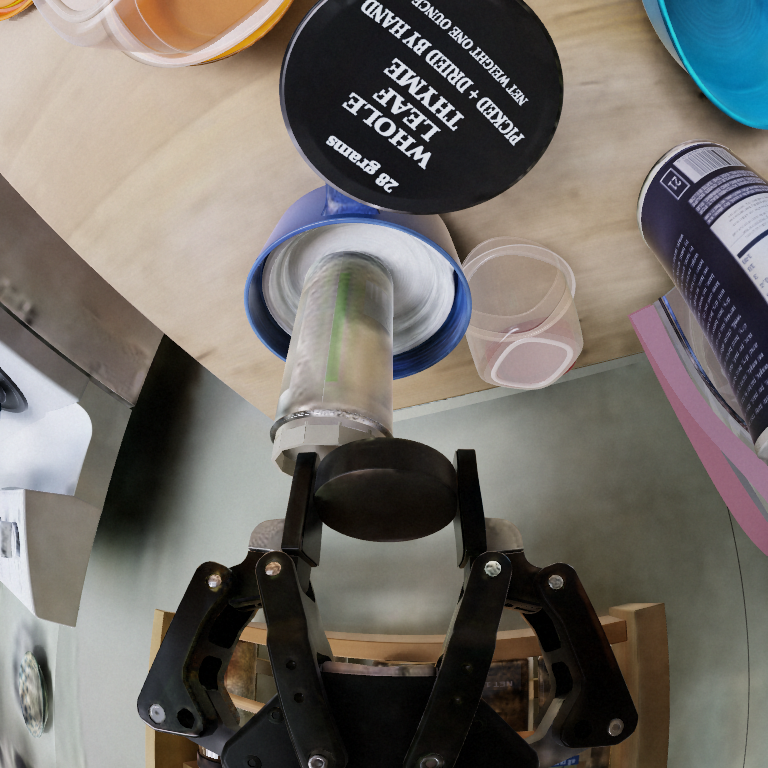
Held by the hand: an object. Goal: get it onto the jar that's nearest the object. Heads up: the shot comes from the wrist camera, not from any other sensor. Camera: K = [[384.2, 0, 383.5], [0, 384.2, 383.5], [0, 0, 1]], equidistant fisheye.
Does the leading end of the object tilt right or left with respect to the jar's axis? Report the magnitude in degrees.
1.7 deg right
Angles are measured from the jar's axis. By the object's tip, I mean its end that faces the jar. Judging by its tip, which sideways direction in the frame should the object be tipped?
Left
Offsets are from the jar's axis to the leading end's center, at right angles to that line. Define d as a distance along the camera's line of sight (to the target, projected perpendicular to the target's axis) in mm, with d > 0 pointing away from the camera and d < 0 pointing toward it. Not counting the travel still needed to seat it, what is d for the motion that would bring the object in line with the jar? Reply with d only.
5
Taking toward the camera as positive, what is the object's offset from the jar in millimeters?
5 mm
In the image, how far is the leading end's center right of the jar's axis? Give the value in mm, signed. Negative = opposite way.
21
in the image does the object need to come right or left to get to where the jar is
left
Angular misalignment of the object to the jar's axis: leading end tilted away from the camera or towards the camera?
away
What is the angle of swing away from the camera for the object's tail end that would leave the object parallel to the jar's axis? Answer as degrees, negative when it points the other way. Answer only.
14.5
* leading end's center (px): [386, 482]
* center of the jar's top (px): [329, 468]
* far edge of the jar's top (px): [332, 487]
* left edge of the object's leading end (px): [316, 477]
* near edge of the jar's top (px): [326, 442]
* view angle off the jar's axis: 68.4 deg
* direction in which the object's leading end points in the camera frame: [0.02, -0.65, 0.76]
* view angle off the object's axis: 55.6 deg
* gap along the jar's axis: 6 mm
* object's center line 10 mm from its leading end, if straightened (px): [386, 509]
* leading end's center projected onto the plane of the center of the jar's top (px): [386, 466]
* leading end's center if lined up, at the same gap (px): [328, 484]
